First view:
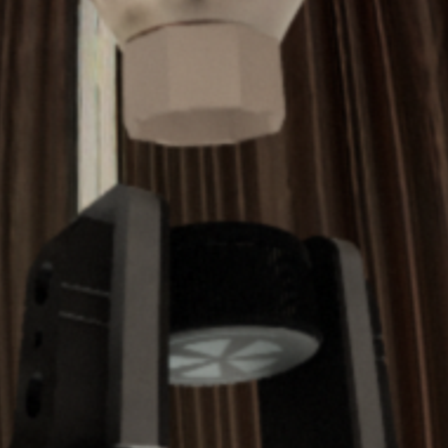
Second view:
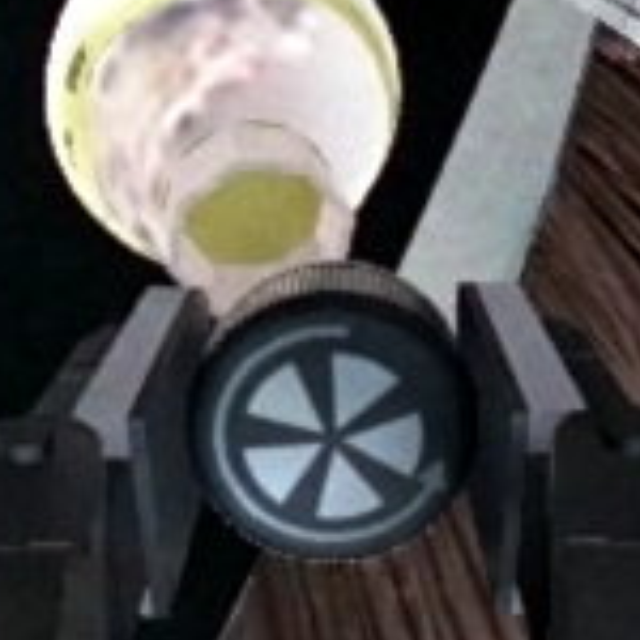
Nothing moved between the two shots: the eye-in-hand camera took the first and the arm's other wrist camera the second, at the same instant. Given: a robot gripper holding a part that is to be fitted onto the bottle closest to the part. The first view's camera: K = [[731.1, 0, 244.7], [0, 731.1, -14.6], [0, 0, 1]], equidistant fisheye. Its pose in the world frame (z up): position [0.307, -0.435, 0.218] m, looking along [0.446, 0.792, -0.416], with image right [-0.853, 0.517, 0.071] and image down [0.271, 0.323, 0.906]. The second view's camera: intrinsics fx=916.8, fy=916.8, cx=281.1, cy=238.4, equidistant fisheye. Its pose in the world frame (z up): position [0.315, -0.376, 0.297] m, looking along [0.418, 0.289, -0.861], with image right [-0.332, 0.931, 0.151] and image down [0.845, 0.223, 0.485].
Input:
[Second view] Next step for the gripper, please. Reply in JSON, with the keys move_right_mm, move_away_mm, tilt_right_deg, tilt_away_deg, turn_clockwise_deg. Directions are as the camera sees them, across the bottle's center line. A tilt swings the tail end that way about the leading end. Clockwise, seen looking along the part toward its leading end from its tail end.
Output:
{"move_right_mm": -3.7, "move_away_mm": -9.7, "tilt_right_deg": 7, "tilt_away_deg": 21, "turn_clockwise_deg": 0}

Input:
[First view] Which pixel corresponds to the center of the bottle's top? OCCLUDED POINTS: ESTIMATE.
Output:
(204, 128)

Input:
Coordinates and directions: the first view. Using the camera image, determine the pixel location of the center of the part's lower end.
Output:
(210, 266)

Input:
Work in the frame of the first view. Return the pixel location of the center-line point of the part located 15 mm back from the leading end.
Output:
(219, 352)

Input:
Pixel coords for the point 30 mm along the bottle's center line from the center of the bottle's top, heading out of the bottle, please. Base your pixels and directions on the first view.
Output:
(216, 323)

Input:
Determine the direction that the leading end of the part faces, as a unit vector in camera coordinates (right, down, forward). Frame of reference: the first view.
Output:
[-0.12, -0.68, 0.73]

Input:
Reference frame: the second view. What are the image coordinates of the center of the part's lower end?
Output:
(333, 387)

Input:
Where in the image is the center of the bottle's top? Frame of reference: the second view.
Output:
(260, 244)

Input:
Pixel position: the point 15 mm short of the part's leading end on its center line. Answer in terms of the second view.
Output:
(332, 435)

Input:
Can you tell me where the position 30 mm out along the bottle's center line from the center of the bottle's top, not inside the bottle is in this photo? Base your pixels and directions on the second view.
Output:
(297, 383)

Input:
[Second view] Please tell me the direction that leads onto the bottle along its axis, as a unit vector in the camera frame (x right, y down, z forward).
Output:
[-0.15, -0.49, 0.86]

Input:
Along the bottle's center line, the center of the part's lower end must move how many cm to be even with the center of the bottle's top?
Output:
2.09 cm

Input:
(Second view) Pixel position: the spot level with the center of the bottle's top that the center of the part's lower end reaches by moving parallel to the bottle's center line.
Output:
(303, 294)

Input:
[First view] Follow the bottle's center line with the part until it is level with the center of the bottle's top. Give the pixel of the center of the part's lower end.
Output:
(203, 142)
